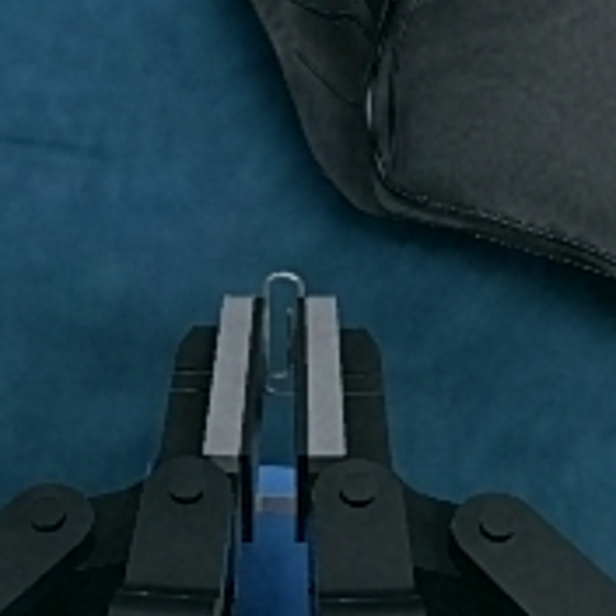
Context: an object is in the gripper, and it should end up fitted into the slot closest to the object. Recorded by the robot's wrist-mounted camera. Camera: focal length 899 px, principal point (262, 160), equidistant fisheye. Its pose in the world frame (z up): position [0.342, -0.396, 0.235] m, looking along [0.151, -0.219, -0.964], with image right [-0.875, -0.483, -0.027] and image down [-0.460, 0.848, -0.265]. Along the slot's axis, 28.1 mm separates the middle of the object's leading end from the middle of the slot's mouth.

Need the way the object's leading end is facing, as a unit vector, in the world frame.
[-0.32, 0.60, -0.73]
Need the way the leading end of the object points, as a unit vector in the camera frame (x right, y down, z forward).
[0.01, 0.85, 0.52]
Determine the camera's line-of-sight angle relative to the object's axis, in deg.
43
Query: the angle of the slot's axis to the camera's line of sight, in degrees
51
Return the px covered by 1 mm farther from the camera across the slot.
3.0
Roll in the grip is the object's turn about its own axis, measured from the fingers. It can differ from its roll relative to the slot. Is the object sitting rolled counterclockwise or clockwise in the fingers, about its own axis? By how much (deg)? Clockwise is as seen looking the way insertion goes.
Unclear from this view: somewhere between 16° clockwise and 18° counterclockwise. A closer look or another angle would help.
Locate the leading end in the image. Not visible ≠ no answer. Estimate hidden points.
(279, 396)
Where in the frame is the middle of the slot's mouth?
(286, 504)
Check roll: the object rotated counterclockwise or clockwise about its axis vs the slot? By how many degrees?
Unclear from this view: probably between 26° clockwise and 8° counterclockwise. I'd look again from closer, or from another side.
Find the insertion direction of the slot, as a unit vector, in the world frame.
[-0.37, 0.75, -0.54]
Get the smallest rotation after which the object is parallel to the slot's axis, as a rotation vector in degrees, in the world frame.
[13, 6, -1]
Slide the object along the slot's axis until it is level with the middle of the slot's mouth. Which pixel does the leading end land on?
(275, 509)
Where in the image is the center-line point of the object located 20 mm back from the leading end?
(280, 317)
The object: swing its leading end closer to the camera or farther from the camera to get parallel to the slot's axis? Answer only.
closer
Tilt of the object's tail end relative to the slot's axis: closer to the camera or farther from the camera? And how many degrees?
14° closer
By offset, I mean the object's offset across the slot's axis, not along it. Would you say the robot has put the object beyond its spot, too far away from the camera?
No
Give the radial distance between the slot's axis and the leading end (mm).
2.9
